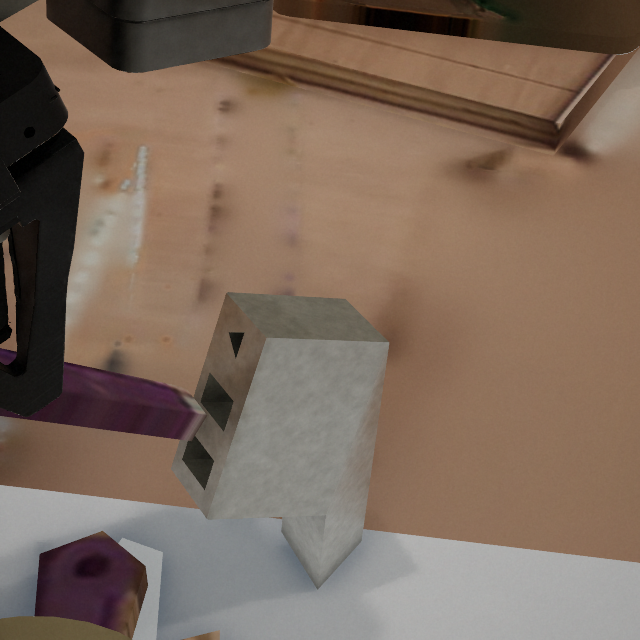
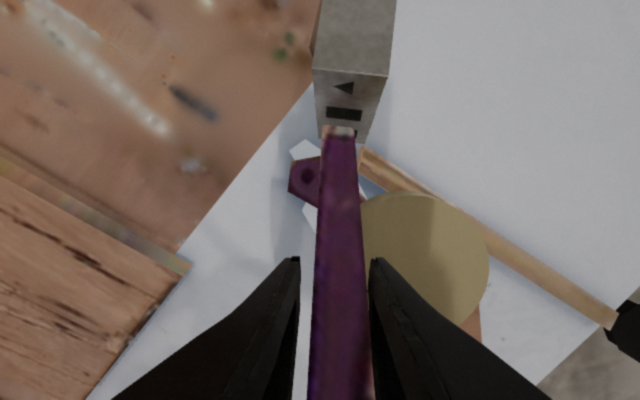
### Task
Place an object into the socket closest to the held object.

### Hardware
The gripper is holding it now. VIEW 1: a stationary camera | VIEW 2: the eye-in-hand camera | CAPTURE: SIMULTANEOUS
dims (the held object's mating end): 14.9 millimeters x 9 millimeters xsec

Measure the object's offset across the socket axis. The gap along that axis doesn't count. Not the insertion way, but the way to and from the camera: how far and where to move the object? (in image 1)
4.3 mm closer to the camera

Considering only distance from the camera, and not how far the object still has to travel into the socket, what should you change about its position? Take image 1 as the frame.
Move it closer to the camera

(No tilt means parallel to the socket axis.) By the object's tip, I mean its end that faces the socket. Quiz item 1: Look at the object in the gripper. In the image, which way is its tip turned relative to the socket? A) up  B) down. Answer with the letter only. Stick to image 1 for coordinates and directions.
B

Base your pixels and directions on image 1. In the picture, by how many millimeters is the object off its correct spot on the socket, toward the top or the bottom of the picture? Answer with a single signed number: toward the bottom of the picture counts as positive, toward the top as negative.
+3.6 mm

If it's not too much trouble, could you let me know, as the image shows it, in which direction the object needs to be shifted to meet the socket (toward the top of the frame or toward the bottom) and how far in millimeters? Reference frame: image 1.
Toward the top of the frame, 3.6 mm

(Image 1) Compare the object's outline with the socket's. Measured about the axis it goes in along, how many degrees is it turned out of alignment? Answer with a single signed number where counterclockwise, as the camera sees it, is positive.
-3 degrees

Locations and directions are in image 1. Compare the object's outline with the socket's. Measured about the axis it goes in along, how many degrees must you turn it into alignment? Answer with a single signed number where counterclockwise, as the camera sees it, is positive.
+3 degrees

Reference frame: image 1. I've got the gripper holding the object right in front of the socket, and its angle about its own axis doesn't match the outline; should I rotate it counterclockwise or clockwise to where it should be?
Rotate it 3° counterclockwise.

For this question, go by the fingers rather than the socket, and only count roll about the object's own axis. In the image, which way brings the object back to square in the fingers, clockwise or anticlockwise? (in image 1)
anticlockwise

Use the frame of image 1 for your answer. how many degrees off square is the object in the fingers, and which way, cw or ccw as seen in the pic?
5° cw

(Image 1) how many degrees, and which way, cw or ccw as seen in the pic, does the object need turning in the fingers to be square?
5° ccw

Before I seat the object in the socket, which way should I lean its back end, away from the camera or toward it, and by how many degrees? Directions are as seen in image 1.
Away from the camera, by 13 degrees.

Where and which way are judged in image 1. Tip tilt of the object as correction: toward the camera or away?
As correction, the tip should be tilted 13° toward the camera.
